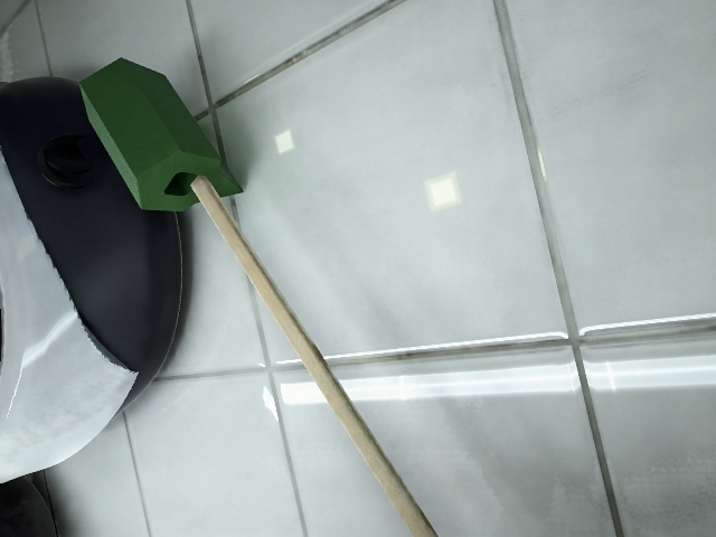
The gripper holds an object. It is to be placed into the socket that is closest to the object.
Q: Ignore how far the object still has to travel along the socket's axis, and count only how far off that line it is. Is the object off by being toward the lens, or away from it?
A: Toward the lens, 3.6 mm.
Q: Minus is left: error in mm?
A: 5.1 mm
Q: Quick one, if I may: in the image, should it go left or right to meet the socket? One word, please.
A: left
